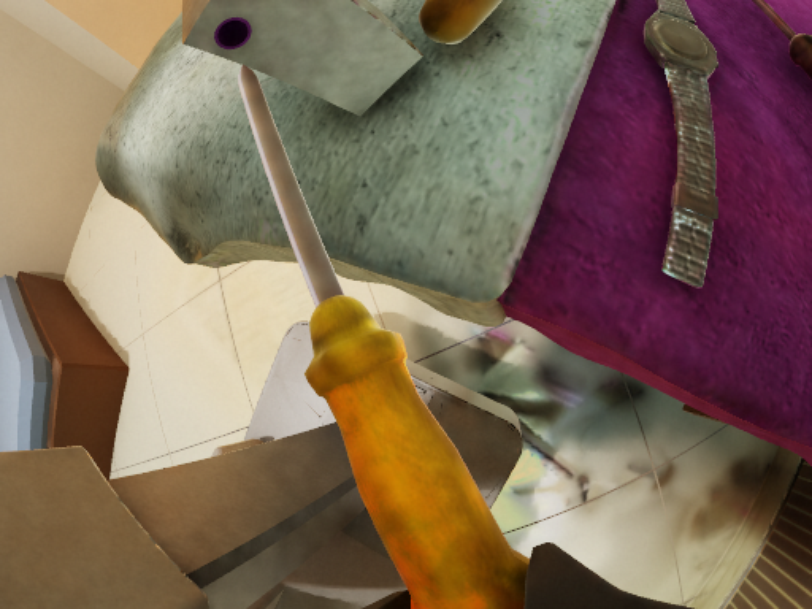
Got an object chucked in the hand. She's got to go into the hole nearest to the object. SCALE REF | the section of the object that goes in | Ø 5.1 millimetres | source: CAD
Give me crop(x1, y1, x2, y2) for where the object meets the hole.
crop(110, 10, 270, 170)
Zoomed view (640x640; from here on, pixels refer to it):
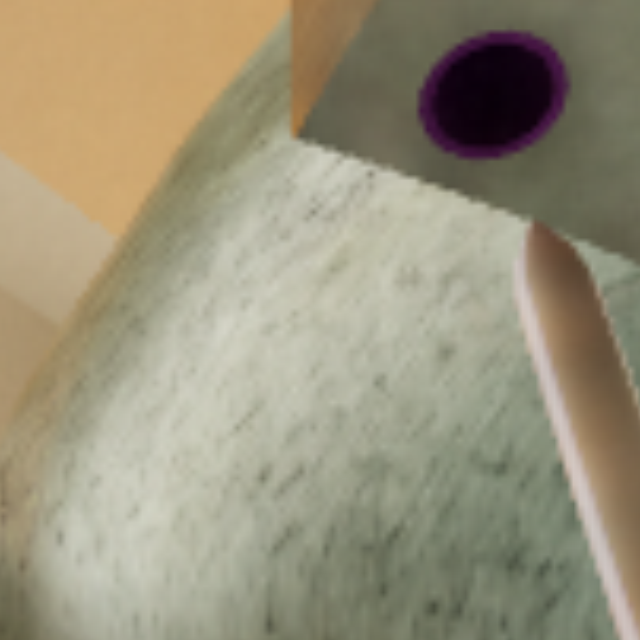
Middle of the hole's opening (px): (493, 96)
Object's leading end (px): (535, 226)
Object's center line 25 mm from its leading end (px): (606, 449)
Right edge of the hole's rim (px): (554, 76)
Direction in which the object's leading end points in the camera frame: [-0.42, -0.87, 0.23]
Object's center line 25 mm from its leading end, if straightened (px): (601, 443)
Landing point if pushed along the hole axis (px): (513, 151)

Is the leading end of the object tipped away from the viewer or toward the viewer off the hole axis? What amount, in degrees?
Toward, 1.3°

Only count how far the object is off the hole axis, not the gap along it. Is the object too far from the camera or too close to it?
Too far from the camera, by 5.0 mm.
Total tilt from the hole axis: 1.3°
